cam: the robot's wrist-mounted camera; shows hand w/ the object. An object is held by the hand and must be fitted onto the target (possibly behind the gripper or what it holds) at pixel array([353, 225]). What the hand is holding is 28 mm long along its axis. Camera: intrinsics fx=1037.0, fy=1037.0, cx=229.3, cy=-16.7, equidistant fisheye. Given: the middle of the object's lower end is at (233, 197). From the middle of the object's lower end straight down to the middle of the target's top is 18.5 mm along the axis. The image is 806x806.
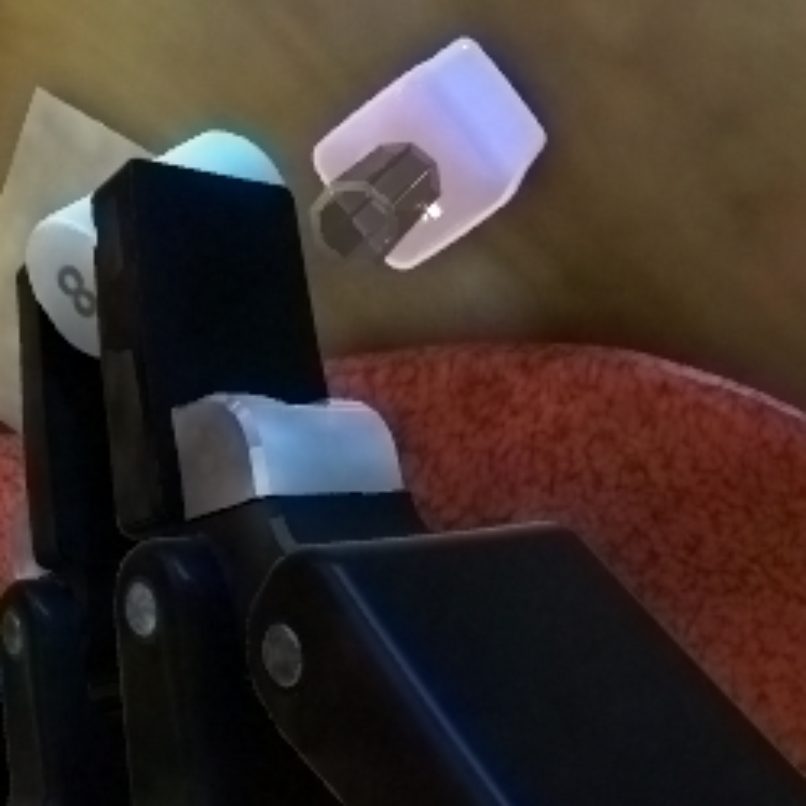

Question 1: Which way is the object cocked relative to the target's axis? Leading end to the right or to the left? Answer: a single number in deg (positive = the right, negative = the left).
13
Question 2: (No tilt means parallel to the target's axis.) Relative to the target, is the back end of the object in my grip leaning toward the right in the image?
No
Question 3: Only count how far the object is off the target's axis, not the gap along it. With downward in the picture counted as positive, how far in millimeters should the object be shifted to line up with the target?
+8 mm
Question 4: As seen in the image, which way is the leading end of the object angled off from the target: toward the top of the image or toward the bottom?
top
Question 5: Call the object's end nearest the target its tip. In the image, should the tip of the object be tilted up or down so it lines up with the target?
down
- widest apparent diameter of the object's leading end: 141 px
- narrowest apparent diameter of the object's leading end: 99 px
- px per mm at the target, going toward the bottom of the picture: 6.7
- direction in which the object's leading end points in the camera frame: [0.61, -0.23, 0.76]
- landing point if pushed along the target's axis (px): (289, 161)
